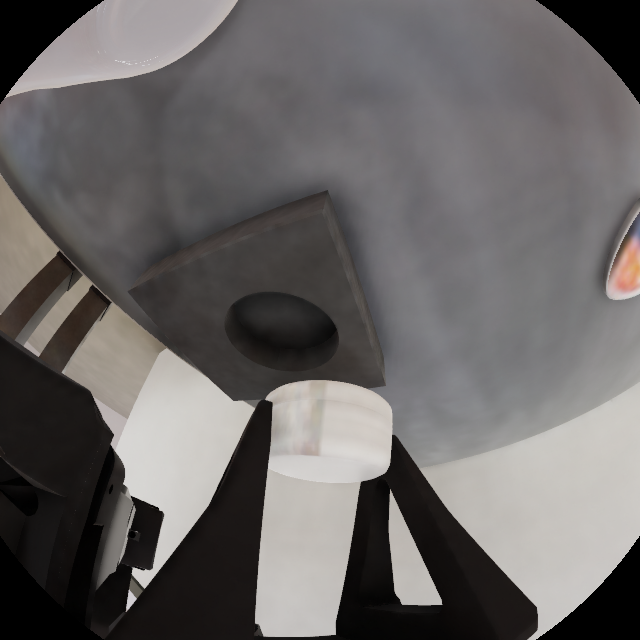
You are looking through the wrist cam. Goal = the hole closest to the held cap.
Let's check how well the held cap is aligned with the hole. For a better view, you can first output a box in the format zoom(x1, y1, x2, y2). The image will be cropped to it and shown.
zoom(200, 230, 510, 540)
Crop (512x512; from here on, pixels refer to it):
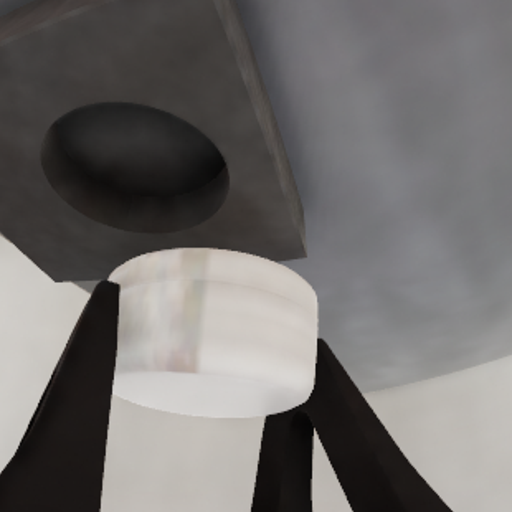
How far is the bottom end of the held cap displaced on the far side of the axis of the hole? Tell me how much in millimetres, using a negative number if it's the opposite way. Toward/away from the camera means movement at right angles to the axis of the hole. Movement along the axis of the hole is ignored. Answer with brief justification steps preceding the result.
Leading end at (211, 300), hole at (132, 178)
Gap along the axis ≈ 24.0 mm
Pushed straight in, it lands at (218, 207)
Its miss has a component of 15.4 px farther from the camera
Scale that way ≈ 2.78 px/mm
Offset = 15.4 / 2.78 = 5.5 mm
So: 5.5
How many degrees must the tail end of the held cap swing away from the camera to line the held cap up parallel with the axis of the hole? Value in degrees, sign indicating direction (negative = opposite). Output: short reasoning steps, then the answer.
If it were straight, the held cap would be seen about 64° from end-on
It's seen about 64° from end-on
Its tail end leans 64 - 64 = 0°
So: 0
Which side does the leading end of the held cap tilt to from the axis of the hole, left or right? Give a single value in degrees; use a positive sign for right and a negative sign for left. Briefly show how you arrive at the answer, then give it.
Leading end at (211, 300)
20 mm back along its center line: (201, 396)
If it were straight, that would be at (203, 397)
The difference has a component of 1.6 px left
At about 5.56 px/mm, that's 1.6 / 5.56 = 0.3 mm
Its tail end leans asin(0.3 / 20) = 1° that way, so its leading end points right
So: 1
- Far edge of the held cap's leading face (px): (197, 336)
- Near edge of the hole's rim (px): (135, 103)
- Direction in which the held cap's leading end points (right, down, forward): [0.10, -0.70, 0.71]
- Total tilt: 1°
